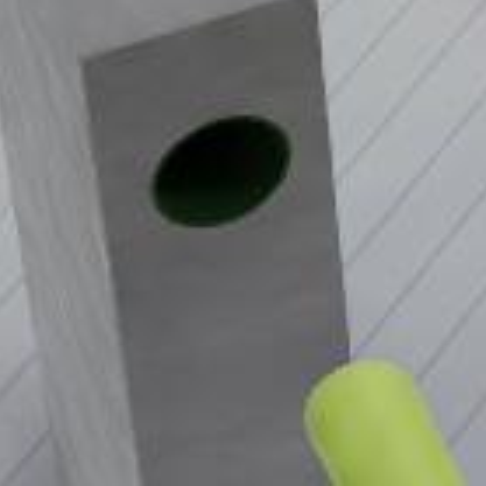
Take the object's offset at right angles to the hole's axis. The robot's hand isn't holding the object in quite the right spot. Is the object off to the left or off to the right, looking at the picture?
It's off to the right.
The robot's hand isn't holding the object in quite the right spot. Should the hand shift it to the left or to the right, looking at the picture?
It should shift it to the left.
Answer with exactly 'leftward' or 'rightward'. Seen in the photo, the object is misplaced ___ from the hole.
rightward
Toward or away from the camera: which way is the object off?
Toward the camera
